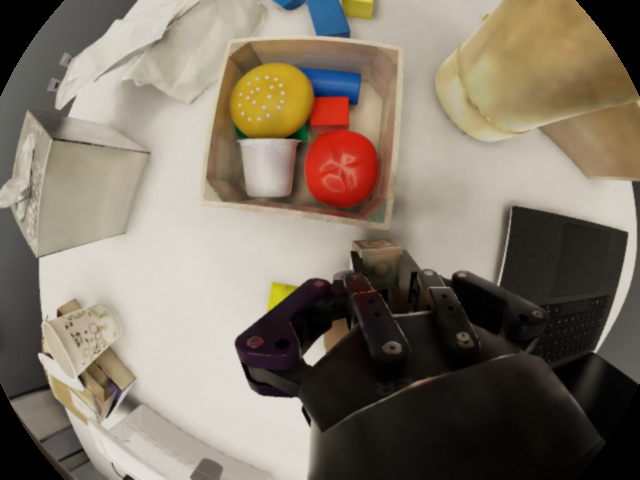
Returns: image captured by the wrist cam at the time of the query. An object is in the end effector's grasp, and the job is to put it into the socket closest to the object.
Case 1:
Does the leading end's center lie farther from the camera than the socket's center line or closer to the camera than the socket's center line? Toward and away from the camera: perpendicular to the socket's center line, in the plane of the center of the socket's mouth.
farther
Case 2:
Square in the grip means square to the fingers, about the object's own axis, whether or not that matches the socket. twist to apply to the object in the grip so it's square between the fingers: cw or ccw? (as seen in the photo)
cw
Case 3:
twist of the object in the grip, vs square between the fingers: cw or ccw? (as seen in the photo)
ccw
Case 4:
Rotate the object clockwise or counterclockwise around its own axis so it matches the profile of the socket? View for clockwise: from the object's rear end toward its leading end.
clockwise
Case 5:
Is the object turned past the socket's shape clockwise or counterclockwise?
counterclockwise
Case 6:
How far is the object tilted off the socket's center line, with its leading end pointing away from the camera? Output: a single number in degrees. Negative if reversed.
1
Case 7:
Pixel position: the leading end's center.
(375, 282)
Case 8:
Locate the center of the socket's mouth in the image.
(371, 294)
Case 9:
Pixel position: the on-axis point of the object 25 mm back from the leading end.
(375, 248)
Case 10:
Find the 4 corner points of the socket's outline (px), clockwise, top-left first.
(349, 287), (388, 286), (396, 302), (350, 304)
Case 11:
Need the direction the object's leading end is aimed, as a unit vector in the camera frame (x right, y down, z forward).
[0.04, 0.98, 0.19]
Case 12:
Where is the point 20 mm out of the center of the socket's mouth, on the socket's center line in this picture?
(371, 267)
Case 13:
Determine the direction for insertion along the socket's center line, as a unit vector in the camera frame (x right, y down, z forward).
[0.04, 0.98, 0.18]
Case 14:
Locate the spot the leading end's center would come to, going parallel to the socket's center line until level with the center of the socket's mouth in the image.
(374, 290)
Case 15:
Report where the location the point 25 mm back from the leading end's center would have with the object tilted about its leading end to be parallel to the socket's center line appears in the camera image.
(375, 248)
